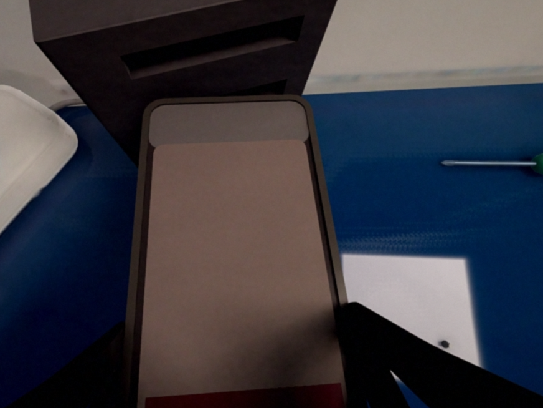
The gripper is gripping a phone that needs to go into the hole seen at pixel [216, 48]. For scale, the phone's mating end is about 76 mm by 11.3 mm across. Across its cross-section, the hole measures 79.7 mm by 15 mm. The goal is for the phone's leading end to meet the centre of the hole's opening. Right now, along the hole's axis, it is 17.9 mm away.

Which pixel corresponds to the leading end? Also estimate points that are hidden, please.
x=228, y=104
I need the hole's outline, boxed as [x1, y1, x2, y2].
[119, 15, 304, 79]
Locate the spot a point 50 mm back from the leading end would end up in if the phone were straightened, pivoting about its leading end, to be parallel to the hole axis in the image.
x=260, y=201
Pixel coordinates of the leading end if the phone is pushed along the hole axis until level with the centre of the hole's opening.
x=217, y=73
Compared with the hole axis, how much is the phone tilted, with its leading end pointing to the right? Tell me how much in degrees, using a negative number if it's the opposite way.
12.5
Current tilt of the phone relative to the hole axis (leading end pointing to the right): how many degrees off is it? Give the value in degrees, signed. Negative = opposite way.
12.5
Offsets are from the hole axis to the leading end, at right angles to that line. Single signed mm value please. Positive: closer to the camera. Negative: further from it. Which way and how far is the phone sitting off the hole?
-17.0
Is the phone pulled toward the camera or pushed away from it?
pushed
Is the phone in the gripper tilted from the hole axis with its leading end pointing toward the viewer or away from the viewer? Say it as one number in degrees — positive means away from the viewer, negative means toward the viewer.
8.2
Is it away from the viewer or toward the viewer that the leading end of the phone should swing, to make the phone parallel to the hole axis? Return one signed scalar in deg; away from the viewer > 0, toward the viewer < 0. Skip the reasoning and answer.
-8.2
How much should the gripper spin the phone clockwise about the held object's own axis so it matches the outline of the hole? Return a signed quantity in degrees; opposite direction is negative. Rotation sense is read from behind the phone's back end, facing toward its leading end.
-0.8
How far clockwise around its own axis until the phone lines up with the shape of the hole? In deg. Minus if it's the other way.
-0.8
